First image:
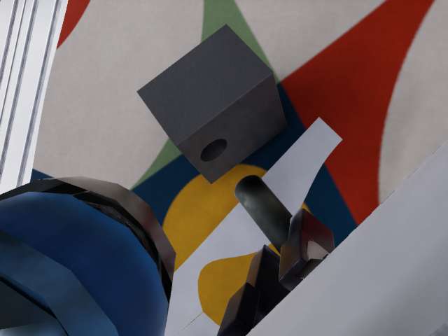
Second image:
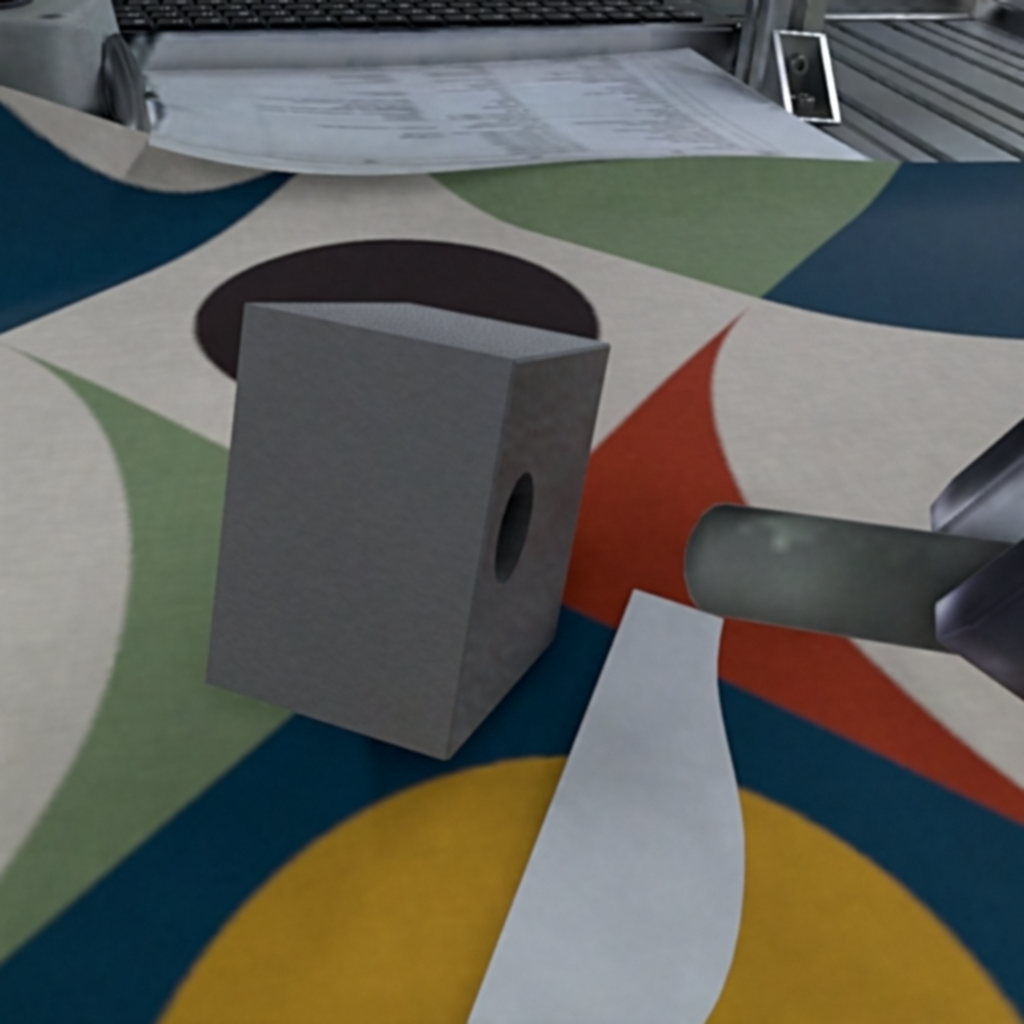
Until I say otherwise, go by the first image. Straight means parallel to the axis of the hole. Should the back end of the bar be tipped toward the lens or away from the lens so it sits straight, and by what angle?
Away from the lens, 5°

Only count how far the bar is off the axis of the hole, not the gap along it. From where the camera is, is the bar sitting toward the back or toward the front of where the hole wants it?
front

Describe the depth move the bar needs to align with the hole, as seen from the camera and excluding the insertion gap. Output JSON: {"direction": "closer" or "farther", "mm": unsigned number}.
{"direction": "farther", "mm": 1.9}

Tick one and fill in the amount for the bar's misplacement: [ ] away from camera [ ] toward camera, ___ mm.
Toward camera, 1.9 mm

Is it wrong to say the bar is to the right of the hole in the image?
No
